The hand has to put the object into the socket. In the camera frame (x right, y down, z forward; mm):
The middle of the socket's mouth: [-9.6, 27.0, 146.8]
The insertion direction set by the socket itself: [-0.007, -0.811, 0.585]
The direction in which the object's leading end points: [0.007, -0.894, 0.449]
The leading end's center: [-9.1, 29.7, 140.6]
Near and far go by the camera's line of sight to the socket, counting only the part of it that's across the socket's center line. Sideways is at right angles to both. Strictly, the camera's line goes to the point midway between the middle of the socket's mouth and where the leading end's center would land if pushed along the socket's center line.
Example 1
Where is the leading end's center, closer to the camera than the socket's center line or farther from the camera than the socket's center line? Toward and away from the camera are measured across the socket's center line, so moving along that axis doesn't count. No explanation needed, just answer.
closer
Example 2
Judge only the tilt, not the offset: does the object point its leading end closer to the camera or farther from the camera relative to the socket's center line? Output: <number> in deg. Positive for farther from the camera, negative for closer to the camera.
-9.2
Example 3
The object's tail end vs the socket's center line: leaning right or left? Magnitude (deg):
left, 0.2°
